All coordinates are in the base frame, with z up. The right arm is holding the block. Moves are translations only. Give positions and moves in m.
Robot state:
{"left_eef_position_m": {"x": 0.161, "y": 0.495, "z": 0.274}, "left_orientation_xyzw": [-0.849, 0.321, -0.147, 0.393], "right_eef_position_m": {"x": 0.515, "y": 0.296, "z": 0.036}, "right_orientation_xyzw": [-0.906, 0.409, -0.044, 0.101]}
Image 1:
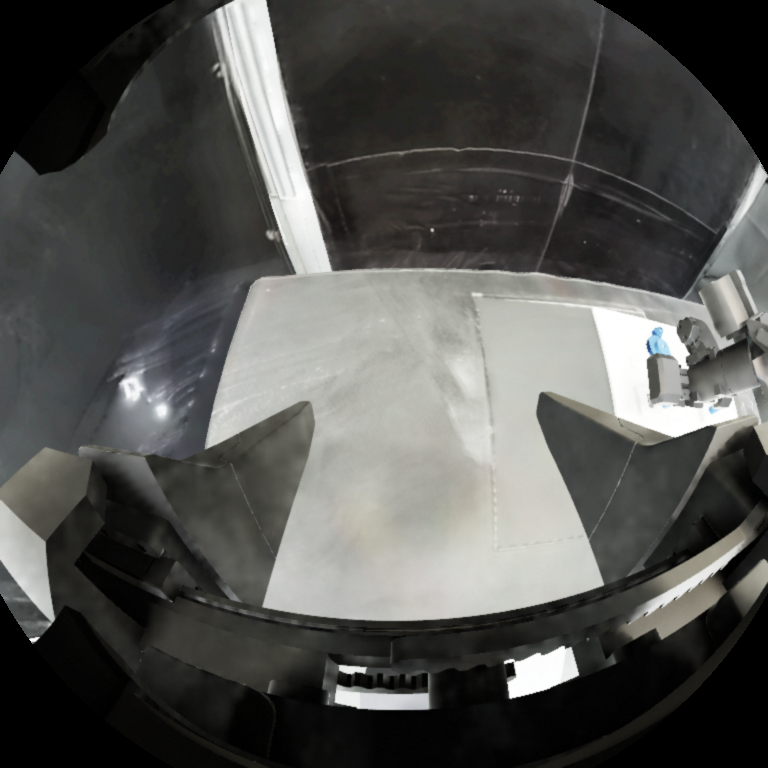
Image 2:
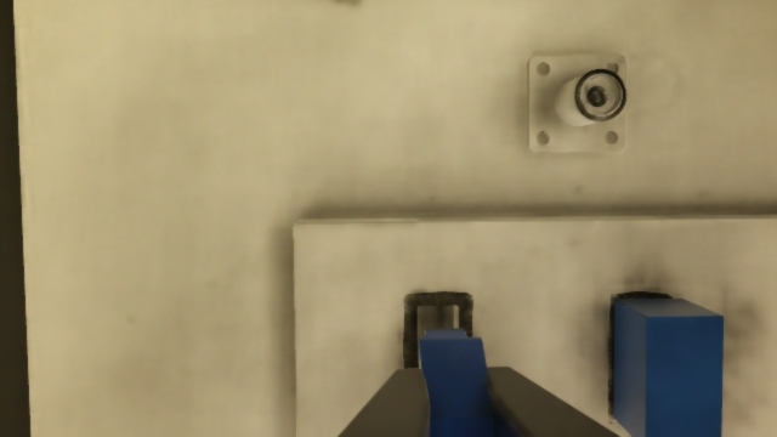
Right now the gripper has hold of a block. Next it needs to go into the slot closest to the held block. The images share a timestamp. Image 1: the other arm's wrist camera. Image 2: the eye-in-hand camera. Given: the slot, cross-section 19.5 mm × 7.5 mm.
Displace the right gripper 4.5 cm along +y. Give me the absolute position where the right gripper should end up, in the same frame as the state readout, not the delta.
{"x": 0.515, "y": 0.341, "z": 0.036}
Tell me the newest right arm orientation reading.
[-0.906, 0.409, -0.044, 0.101]
